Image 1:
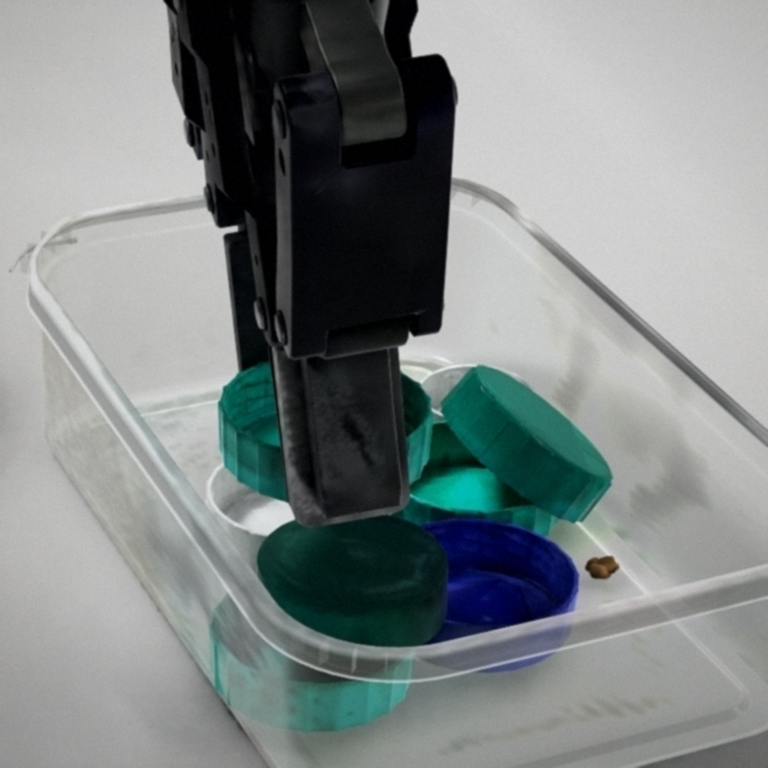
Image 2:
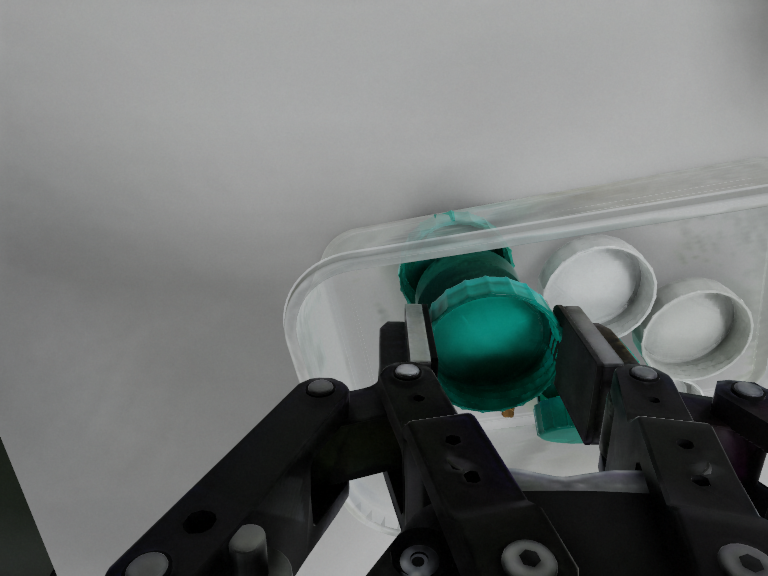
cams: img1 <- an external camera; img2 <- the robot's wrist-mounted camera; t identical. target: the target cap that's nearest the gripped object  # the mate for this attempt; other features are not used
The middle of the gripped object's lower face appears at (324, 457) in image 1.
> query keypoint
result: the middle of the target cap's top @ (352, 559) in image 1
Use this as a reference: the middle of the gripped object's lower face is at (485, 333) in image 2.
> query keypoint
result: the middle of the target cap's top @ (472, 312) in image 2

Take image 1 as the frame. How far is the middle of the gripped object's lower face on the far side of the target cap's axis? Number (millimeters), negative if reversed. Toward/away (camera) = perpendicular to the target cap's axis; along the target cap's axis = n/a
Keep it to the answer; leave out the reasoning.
-0.6
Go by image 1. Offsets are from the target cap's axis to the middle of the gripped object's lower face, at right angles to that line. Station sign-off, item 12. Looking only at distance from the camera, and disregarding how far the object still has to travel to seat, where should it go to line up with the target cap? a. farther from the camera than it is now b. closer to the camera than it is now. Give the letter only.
a
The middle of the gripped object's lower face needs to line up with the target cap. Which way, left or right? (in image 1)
right
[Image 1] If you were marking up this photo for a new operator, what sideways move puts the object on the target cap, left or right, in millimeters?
Right, 6.3 mm
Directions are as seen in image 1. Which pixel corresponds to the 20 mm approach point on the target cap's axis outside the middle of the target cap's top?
(356, 471)
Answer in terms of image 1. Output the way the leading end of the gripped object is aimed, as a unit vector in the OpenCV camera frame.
[-0.05, 0.88, 0.47]
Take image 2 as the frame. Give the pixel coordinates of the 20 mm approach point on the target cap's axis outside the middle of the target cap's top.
(479, 345)
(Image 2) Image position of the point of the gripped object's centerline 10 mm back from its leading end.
(491, 352)
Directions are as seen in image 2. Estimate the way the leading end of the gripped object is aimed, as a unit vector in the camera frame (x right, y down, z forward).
[0.01, -0.47, 0.88]
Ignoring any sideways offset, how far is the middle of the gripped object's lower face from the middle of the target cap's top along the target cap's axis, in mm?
23.2 mm
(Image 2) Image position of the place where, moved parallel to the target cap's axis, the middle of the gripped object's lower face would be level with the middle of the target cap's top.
(476, 296)
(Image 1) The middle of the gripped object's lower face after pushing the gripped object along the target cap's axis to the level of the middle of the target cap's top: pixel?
(320, 559)
